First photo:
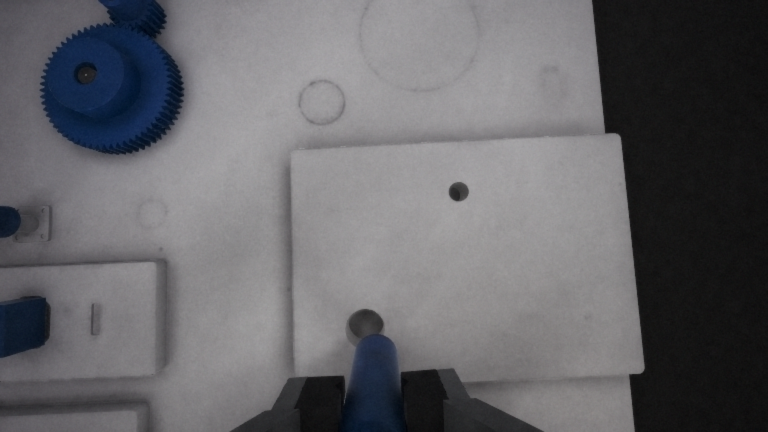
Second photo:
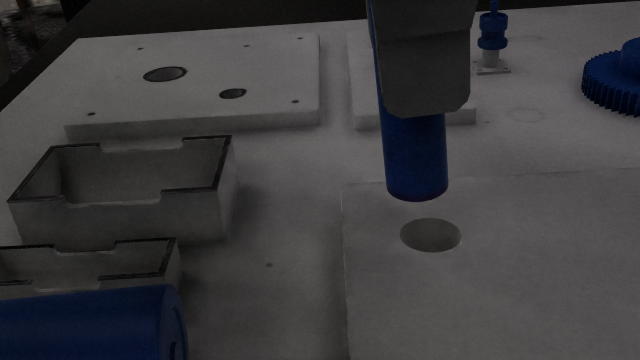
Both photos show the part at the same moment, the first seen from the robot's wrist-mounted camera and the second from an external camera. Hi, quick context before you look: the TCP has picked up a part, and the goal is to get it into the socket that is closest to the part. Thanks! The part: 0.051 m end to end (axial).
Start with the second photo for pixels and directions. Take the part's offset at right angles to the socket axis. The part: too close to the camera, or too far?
Too close

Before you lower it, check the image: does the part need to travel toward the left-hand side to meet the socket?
No

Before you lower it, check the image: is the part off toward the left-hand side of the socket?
Yes

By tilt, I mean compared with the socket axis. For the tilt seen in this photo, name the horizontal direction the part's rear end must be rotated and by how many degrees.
Right, 4°

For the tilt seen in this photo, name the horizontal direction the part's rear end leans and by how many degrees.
Left, 4°
